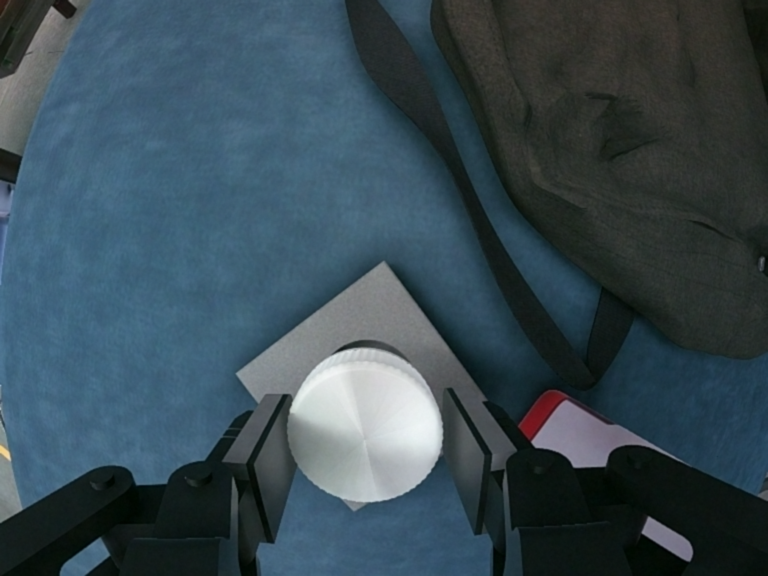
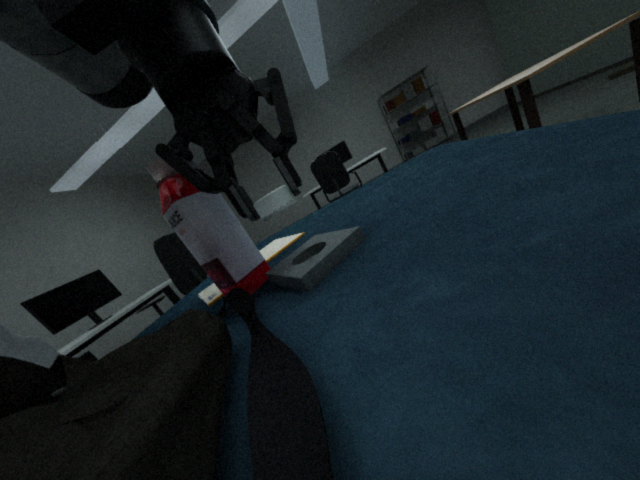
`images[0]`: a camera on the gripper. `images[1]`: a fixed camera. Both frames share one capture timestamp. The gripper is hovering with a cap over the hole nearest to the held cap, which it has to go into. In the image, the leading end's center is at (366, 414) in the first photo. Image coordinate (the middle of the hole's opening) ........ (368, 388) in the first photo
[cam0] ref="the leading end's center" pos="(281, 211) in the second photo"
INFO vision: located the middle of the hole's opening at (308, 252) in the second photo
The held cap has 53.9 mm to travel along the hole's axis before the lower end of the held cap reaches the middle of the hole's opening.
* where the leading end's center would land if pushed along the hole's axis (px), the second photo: (308, 255)
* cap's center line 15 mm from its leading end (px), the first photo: (365, 433)

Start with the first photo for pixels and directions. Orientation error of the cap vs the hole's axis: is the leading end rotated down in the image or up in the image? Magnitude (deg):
up, 1°
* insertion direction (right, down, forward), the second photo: [0.50, 0.83, 0.24]
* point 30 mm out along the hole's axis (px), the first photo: (367, 410)

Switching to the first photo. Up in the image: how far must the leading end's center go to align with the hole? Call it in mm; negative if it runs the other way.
-7.3

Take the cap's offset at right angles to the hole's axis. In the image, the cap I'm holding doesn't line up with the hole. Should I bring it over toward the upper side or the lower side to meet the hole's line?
lower
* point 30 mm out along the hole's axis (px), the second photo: (294, 229)
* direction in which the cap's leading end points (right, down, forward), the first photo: [-0.04, -0.01, 1.00]
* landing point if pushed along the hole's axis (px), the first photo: (368, 372)

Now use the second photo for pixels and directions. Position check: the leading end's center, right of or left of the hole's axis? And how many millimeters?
left, 1.5 mm

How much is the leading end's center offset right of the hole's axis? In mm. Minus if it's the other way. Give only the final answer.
-1.5
